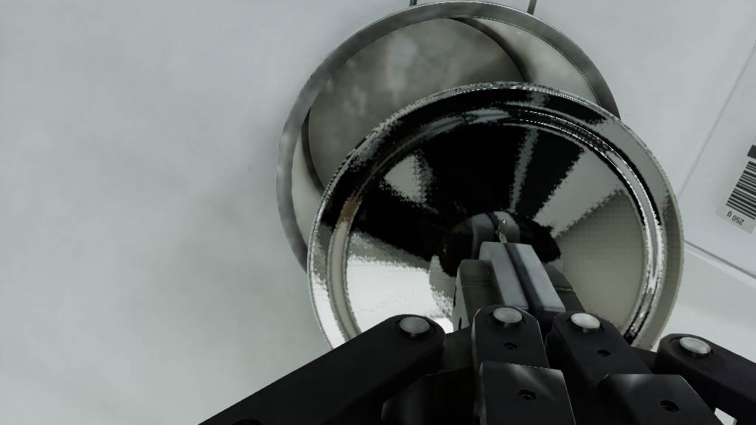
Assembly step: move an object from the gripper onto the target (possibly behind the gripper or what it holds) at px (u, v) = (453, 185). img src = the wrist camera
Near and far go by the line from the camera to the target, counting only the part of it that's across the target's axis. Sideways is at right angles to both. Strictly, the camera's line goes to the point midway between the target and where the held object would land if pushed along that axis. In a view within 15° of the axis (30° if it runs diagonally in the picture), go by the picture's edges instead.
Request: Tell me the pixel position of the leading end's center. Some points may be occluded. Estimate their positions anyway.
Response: (493, 270)
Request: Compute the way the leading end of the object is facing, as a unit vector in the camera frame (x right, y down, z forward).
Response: [0.01, -0.29, 0.96]
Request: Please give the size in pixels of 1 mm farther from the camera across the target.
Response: 3.4
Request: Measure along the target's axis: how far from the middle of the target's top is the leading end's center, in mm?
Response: 11 mm
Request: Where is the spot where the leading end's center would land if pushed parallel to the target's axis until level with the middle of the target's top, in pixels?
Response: (484, 255)
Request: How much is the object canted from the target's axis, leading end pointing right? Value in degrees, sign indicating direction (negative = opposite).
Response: 3
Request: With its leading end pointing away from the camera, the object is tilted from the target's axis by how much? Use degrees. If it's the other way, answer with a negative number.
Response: 4
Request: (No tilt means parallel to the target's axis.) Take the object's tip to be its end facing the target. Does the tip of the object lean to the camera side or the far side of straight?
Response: It leans to the far side, by 4°.
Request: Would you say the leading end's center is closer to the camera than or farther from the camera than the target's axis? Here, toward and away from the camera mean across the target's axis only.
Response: Farther
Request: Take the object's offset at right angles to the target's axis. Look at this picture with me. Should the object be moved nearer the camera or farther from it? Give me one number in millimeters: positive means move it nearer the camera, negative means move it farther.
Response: +23 mm
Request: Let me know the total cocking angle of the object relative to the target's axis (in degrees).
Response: 5°
